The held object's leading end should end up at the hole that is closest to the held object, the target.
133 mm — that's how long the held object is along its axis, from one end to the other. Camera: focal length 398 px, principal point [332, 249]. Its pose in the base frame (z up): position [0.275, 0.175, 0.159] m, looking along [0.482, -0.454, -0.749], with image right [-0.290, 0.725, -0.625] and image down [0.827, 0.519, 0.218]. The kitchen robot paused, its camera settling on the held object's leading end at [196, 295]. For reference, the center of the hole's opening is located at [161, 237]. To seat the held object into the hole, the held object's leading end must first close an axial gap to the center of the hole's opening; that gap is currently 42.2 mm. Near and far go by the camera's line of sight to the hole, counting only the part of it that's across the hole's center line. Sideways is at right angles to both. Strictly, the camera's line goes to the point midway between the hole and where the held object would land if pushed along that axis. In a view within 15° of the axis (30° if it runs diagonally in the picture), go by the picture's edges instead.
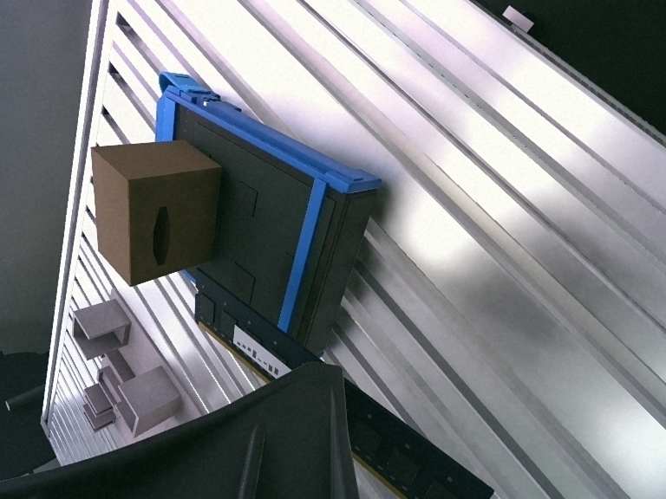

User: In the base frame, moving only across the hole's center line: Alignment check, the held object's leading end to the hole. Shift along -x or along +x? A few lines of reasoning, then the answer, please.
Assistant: Move toward the bottom of the picture ≈ -7.9 mm, along [0.62, 0.00, 0.78]
Move to the far side ≈ 1.0 mm, along [0.78, 0.00, -0.62]
x: -7.9 × 0.62 + 1.0 × 0.78 = -4.1 mm
=> -x
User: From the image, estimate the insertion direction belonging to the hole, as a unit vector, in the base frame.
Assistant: [0.00, -1.00, 0.00]
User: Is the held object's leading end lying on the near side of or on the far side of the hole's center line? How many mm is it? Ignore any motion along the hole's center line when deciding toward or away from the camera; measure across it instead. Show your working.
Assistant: Leading end at [196, 295], hole at [161, 237]
Gap along the axis ≈ 42.2 mm
Pushed straight in, it lands at [148, 246]
Its miss has a component of 1.5 px to the near side
Scale that way ≈ 1.51 px/mm
Offset = 1.5 / 1.51 = 1.0 mm
=> Near side, 1.0 mm
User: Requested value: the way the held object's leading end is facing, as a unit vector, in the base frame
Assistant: [0.07, -1.00, 0.05]
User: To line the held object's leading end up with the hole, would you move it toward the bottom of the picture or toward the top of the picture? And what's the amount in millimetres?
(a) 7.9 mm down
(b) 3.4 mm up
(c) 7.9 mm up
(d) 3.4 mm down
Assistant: c
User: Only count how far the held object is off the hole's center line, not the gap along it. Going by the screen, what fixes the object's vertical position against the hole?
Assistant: Bring it higher
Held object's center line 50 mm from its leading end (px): [275, 359]
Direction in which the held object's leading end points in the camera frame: [-0.77, -0.44, 0.45]
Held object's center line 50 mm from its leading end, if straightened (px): [269, 368]
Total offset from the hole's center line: 8.0 mm
